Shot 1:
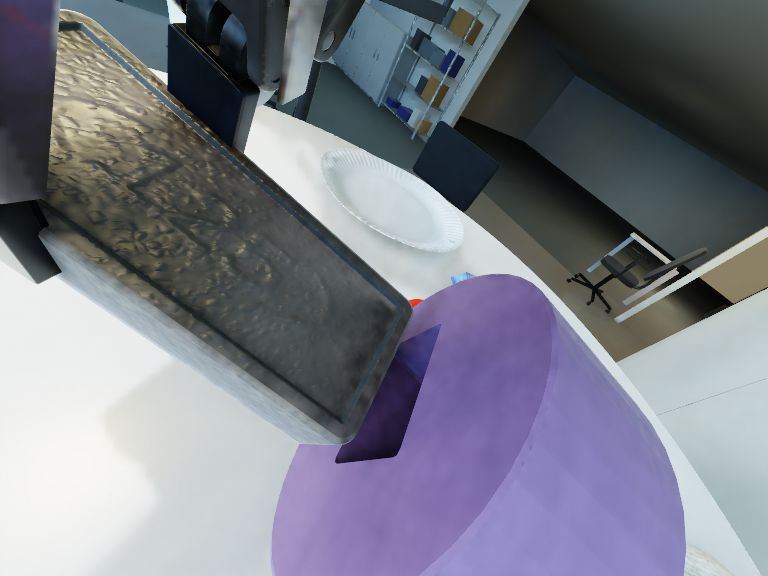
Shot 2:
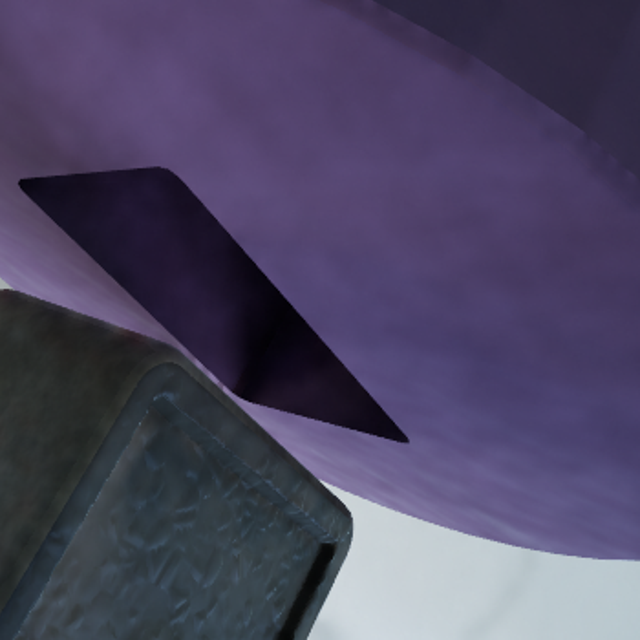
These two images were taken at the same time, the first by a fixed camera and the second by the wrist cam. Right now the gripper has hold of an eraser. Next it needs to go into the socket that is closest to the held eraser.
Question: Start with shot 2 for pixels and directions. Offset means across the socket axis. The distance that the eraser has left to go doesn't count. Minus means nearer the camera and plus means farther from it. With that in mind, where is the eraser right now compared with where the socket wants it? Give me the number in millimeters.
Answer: +2 mm
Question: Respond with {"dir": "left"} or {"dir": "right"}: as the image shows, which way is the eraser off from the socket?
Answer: {"dir": "right"}
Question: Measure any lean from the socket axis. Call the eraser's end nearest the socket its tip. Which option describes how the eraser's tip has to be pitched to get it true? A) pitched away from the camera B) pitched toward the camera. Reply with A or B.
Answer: A
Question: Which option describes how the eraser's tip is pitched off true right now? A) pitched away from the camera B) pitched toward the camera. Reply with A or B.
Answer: B
